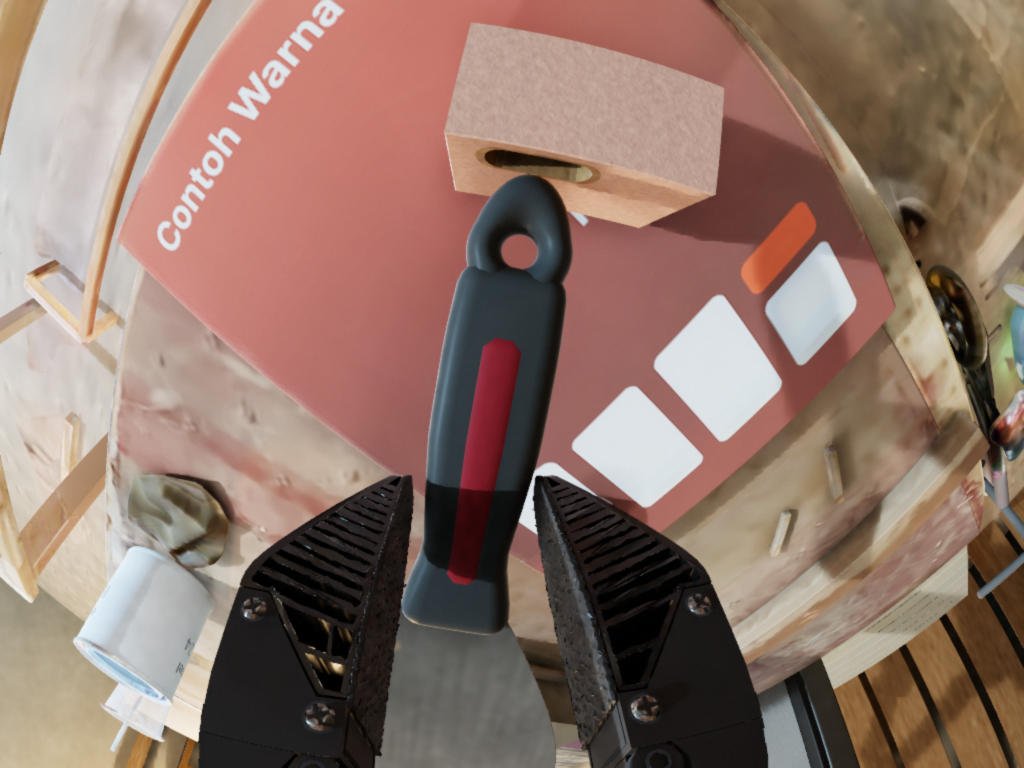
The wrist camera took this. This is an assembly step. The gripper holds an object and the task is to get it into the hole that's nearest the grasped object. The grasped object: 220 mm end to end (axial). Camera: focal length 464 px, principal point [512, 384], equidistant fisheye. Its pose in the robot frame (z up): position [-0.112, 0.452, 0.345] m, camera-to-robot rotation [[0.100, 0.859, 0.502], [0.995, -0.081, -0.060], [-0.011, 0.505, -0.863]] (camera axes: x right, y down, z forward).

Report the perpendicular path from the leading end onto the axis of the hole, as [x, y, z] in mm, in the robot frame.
[-0.5, 0.7, 1.7]
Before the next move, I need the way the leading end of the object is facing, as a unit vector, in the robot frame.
[-0.88, 0.26, -0.40]
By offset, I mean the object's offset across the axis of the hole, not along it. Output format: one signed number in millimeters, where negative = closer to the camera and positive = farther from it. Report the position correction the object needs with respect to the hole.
-1.8
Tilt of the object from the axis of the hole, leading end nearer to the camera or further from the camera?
further
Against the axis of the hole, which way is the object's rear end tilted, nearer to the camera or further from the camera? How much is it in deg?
2° nearer
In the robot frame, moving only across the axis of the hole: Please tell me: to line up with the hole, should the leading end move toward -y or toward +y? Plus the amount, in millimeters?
0.7 mm +y
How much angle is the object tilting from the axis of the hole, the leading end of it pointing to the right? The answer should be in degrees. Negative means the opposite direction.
0
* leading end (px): [533, 175]
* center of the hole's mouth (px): [538, 166]
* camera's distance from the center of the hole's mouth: 12.3 cm
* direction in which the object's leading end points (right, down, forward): [0.18, -0.98, -0.11]
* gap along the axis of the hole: 2.3 mm
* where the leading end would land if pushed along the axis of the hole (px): [535, 167]
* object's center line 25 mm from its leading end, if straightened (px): [517, 268]
